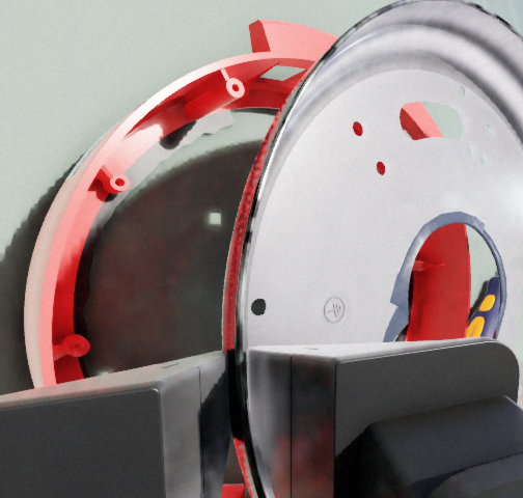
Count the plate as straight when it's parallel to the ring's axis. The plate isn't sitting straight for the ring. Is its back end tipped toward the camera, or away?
Toward

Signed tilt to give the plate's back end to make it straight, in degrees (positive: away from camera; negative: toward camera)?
+3°

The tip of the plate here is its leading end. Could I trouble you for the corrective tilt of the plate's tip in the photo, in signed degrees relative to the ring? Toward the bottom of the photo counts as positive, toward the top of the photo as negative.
-3°

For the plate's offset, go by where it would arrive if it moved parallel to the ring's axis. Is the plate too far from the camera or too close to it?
Too far from the camera, by 17.5 mm.

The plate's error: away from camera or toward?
Away from the camera.

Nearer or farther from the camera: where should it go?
nearer
